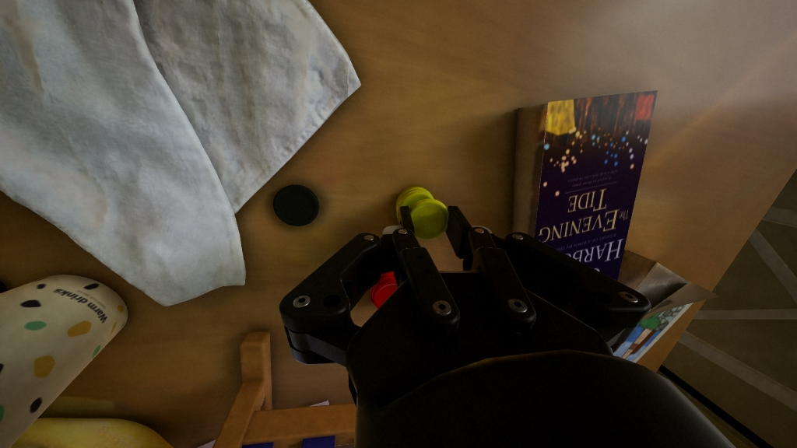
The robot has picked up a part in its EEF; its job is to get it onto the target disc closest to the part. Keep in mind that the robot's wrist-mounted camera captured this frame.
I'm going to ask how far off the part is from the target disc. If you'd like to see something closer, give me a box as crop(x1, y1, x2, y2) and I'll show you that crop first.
crop(380, 170, 480, 270)
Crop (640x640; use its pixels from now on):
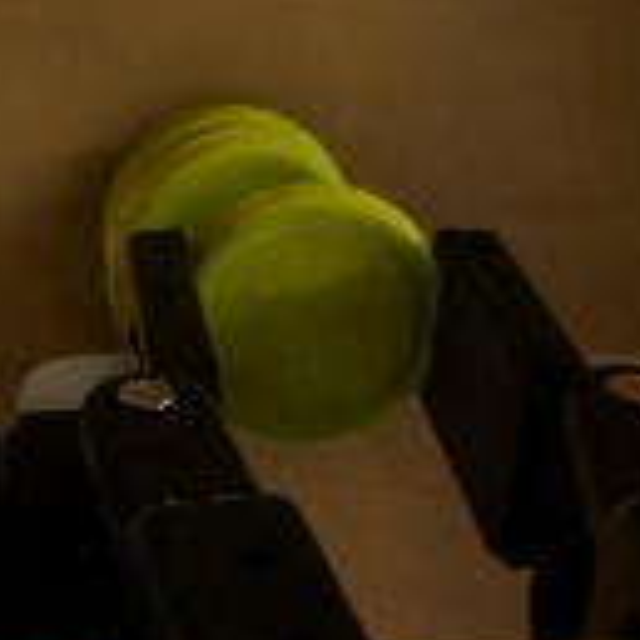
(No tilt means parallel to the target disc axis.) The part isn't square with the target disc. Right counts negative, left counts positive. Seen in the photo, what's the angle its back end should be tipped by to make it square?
-7.8°
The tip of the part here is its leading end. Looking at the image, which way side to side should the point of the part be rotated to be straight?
Left
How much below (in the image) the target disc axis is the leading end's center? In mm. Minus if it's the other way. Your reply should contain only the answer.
2.0
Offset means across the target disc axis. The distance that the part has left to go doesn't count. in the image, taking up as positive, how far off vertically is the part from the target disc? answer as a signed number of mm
-2.0 mm
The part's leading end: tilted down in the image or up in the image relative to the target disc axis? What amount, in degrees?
Up, 7.9°
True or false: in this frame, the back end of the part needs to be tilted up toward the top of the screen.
True
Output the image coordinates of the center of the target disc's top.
(244, 276)
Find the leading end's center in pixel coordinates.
(302, 306)
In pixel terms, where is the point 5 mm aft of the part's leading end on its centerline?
(309, 326)
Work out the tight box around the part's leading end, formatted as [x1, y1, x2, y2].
[166, 178, 437, 422]
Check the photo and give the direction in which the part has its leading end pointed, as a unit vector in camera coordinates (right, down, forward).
[-0.04, -0.48, 0.88]
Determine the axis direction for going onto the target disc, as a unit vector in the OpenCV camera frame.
[-0.17, -0.35, 0.92]
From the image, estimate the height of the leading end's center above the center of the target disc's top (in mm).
5.9 mm
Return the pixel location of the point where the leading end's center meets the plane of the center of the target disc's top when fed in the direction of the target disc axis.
(288, 290)
